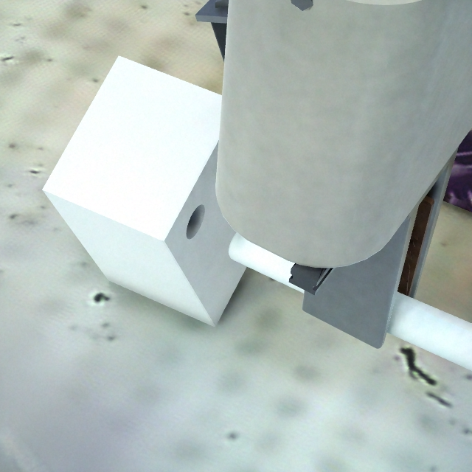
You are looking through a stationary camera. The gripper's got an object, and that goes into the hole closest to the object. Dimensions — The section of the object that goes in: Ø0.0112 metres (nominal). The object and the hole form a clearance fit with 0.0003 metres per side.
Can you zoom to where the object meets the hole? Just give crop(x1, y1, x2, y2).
crop(150, 140, 320, 310)
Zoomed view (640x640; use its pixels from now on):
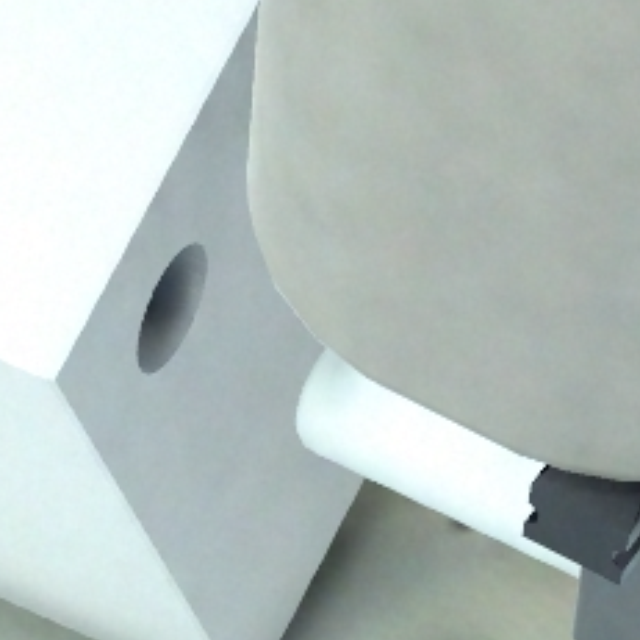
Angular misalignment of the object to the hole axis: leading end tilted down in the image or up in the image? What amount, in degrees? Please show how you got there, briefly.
Leading end at [318, 387]
10 mm back along its center line: [423, 432]
If it were straight, that would be at [424, 431]
The difference has a component of 1.2 px down in the image
At about 12.14 px/mm, that's 1.2 / 12.14 = 0.1 mm
Its rear end leans asin(0.1 / 10) = 1° that way, so its leading end points up in the image
Answer: Up, 1°
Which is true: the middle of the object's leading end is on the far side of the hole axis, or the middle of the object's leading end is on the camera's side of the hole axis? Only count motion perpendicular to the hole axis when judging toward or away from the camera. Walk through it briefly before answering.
Leading end at [318, 387], hole at [172, 308]
Gap along the axis ≈ 16.4 mm
Pushed straight in, it lands at [148, 316]
Its miss has a component of 19.4 px towards the camera
Scale that way ≈ 4.12 px/mm
Offset = 19.4 / 4.12 = 4.7 mm
Answer: Camera's side
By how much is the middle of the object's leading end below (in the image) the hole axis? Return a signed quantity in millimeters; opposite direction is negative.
1.4
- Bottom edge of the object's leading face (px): [294, 442]
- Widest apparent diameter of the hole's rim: 141 px
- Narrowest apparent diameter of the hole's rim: 48 px
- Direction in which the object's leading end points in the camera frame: [-0.87, -0.37, 0.33]
